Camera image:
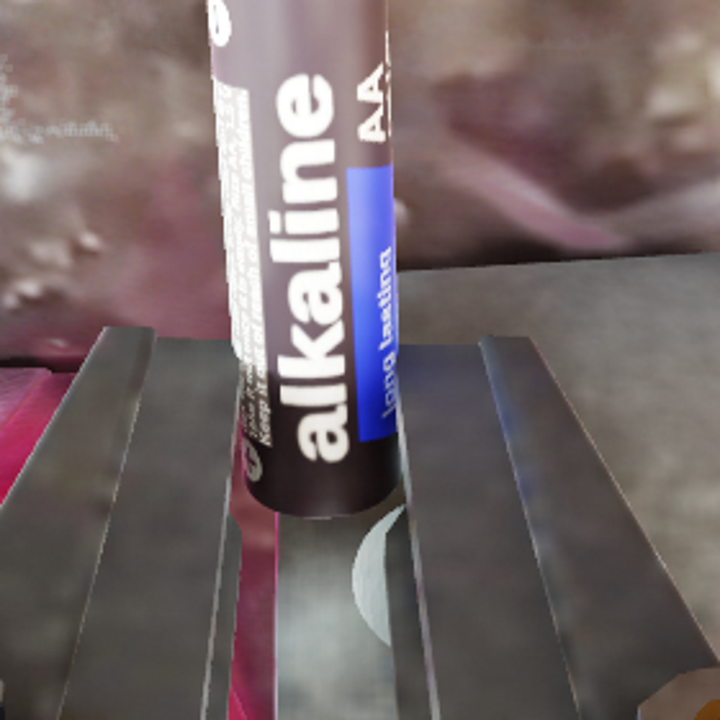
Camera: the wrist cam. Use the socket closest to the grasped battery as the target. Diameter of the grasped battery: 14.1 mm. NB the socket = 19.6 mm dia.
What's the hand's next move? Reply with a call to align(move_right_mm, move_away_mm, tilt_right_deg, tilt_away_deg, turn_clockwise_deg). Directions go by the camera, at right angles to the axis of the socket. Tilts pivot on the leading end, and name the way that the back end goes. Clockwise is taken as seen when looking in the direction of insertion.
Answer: align(11.8, -2.9, -1, -18, 0)
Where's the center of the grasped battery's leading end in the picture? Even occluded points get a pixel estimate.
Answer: (324, 491)
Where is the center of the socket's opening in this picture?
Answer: (460, 576)
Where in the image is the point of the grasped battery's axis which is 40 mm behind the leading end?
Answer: (299, 55)
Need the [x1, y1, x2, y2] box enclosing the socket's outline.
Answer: [353, 493, 570, 668]
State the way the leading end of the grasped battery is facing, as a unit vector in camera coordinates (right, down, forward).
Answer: [0.05, 0.93, 0.36]
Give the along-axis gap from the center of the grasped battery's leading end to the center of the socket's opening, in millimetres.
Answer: 9 mm
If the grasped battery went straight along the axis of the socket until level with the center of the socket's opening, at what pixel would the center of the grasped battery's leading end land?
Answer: (330, 556)
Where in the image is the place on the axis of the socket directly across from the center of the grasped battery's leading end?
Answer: (460, 511)
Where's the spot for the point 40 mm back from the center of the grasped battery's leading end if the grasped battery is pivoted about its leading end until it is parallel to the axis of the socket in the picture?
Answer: (289, 128)
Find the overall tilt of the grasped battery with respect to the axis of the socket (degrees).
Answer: 18 degrees
